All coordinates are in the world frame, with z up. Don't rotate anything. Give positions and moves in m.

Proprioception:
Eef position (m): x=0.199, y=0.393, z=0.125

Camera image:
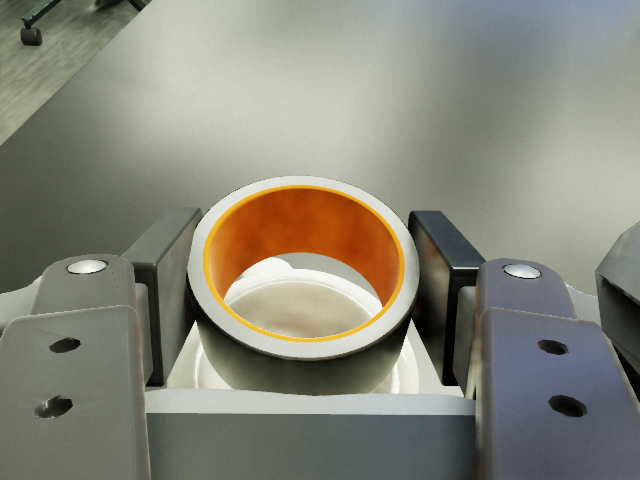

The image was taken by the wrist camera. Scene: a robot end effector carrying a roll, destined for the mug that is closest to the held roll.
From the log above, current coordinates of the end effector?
x=0.199, y=0.393, z=0.125
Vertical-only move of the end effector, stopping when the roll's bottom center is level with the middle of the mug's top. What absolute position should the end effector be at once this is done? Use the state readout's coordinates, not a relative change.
x=0.199, y=0.393, z=0.116
